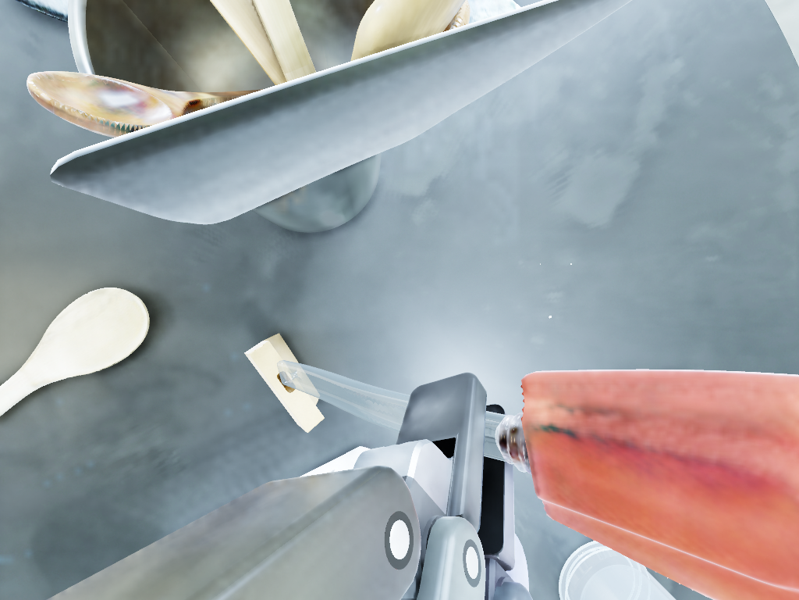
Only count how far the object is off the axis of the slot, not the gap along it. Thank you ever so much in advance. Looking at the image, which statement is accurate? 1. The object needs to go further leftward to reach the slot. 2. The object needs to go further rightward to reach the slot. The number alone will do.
2

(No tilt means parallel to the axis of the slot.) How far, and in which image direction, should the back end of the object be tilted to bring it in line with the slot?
8.2° to the left

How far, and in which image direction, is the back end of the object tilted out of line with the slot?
8.2° to the right

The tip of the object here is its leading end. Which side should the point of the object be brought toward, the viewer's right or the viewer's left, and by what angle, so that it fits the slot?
The viewer's right, 8.2°

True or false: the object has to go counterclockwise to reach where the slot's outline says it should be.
True.

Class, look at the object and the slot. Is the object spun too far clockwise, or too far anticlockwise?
clockwise

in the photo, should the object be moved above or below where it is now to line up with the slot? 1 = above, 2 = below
2

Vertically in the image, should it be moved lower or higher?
Lower
